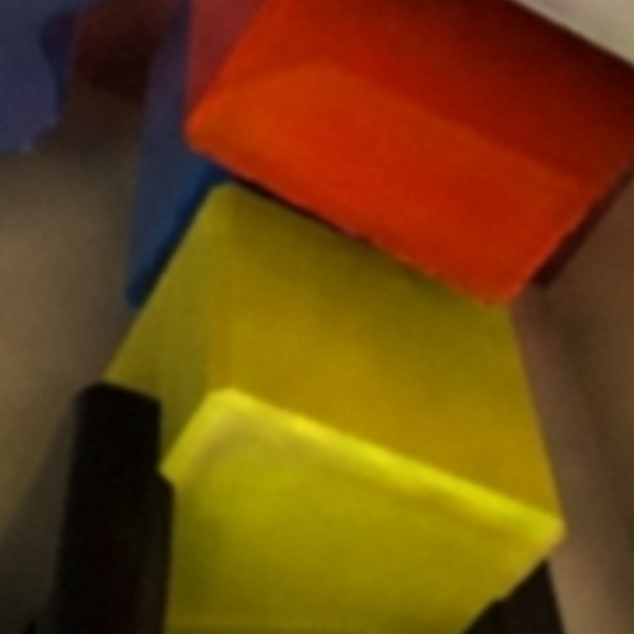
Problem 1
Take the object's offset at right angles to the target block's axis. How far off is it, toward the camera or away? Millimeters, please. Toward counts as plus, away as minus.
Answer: -2.3 mm
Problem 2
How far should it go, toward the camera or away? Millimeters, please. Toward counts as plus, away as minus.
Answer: +2.3 mm
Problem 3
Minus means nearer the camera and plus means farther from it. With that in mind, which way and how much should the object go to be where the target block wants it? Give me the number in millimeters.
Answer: -2.3 mm
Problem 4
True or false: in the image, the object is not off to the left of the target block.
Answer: False
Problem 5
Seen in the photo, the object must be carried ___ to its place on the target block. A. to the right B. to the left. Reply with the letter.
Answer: A
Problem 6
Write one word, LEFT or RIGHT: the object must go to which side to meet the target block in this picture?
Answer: RIGHT
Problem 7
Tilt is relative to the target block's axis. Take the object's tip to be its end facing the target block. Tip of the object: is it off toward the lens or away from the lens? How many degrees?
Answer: Toward the lens, 2°
